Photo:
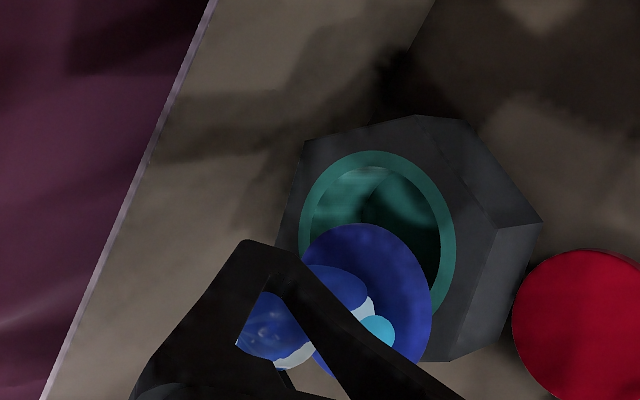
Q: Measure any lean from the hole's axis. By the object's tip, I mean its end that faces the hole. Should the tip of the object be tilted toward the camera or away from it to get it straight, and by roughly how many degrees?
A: Away from the camera, 5.3°
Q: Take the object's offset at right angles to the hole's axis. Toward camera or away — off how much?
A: 3.5 mm toward the camera.
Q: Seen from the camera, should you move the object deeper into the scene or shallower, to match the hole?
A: Deeper
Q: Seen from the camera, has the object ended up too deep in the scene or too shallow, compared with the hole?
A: Too shallow
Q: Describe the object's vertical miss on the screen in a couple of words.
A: Too far down
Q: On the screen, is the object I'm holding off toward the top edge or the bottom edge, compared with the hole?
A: bottom
